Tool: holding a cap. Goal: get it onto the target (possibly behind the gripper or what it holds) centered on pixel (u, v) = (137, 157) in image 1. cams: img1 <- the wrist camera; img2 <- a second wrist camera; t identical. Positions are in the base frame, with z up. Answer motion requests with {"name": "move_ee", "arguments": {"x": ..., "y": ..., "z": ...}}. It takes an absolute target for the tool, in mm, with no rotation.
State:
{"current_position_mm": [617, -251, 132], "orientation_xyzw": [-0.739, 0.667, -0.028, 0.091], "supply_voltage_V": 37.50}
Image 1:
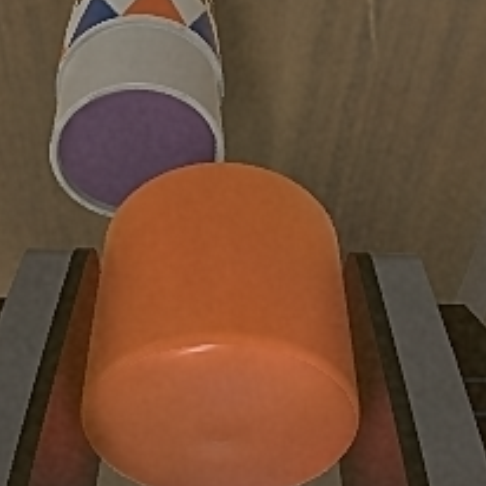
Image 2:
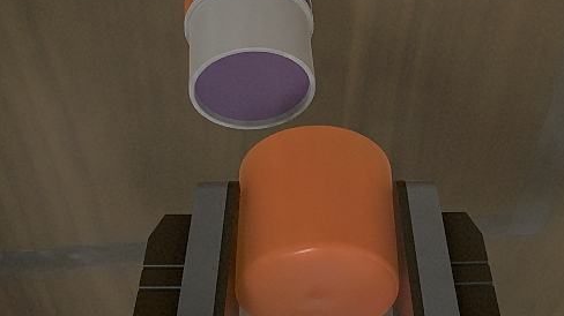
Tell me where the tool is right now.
[617, -251, 132]

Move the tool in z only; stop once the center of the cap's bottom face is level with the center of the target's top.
{"name": "move_ee", "arguments": {"x": 617, "y": -251, "z": 109}}
